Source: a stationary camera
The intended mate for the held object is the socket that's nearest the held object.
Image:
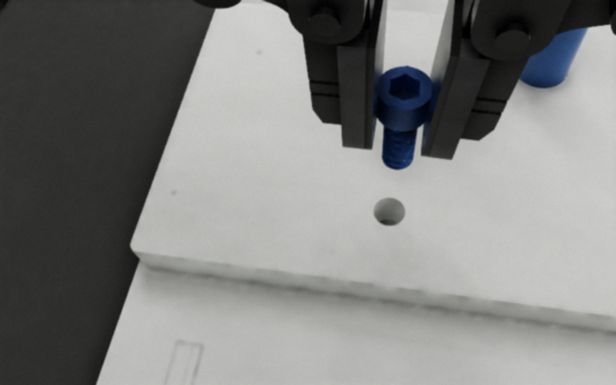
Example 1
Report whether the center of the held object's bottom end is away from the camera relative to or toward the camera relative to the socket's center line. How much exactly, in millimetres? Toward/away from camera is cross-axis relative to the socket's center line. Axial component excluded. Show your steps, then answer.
Lower end at (397, 158), socket at (389, 211)
Gap along the axis ≈ 20.2 mm
Pushed straight in, it lands at (394, 194)
Its miss has a component of 16.7 px away from the camera
Scale that way ≈ 2.99 px/mm
Offset = 16.7 / 2.99 = 5.6 mm
So: Away, 5.6 mm
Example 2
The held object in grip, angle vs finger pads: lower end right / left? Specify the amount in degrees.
Right, 2°
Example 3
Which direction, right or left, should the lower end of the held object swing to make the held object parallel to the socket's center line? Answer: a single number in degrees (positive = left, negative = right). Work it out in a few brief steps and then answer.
Lower end at (397, 158)
20 mm back along its center line: (402, 110)
If it were straight, that would be at (401, 111)
The difference has a component of 1.0 px right
At about 4.36 px/mm, that's 1.0 / 4.36 = 0.2 mm
Its tail end leans asin(0.2 / 20) = 1° that way, so its lower end points left
So: -1
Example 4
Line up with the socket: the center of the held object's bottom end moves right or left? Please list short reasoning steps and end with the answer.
Lower end at (397, 158), socket at (389, 211)
Gap along the axis ≈ 20.2 mm
Pushed straight in, it lands at (394, 194)
Its miss has a component of 4.1 px right
Scale that way ≈ 3.43 px/mm
Offset = 4.1 / 3.43 = 1.2 mm
So: Left
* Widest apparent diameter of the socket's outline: 31 px
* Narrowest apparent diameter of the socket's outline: 27 px
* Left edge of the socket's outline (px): (373, 210)
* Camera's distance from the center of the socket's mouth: 15.9 cm
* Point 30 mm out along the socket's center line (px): (392, 155)
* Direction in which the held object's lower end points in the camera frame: [0.09, 0.50, 0.86]
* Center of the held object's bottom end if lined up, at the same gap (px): (391, 175)
